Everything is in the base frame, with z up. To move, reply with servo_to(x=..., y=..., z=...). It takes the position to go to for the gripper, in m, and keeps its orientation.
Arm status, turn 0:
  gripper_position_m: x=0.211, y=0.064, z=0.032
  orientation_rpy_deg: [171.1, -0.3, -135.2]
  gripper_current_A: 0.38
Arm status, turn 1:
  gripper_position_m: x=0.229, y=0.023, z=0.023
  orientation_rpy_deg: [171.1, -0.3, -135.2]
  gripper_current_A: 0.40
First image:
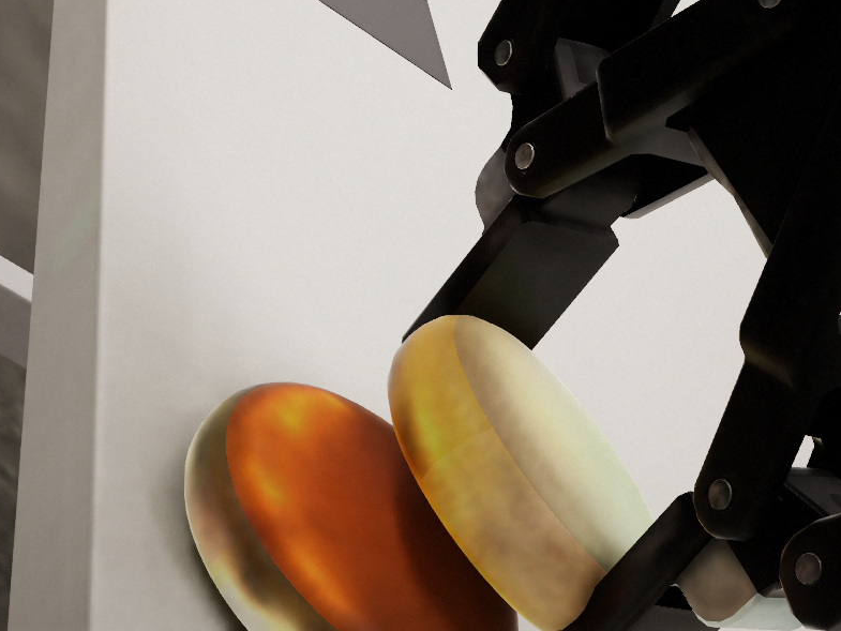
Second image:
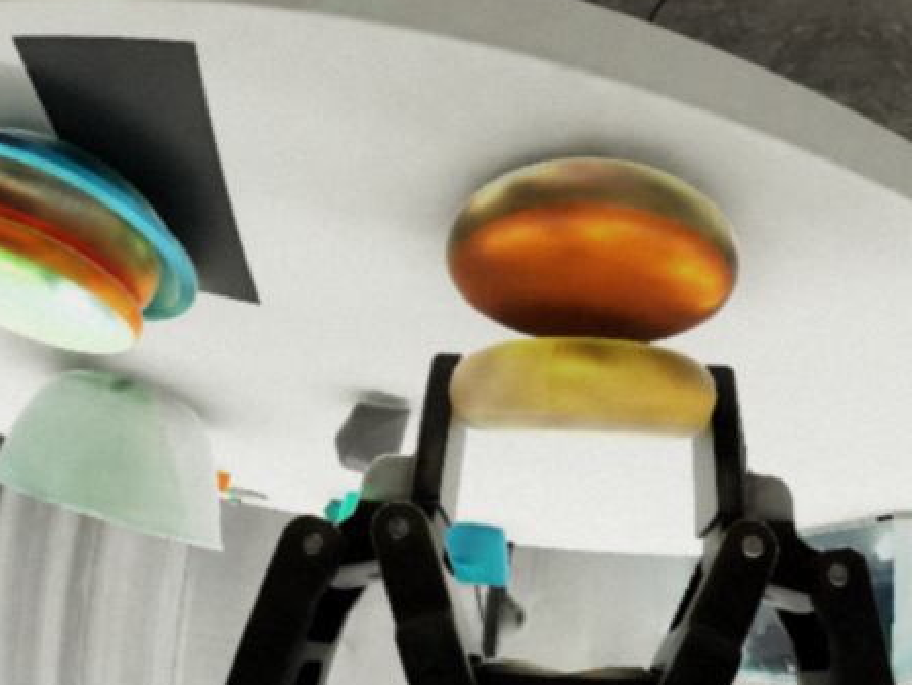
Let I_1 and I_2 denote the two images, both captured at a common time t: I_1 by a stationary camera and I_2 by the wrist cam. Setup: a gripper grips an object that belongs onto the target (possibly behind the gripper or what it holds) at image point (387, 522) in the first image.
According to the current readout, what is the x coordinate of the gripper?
0.229 m
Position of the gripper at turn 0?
x=0.211, y=0.064, z=0.032
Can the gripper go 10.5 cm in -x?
servo_to(x=0.124, y=0.023, z=0.023)
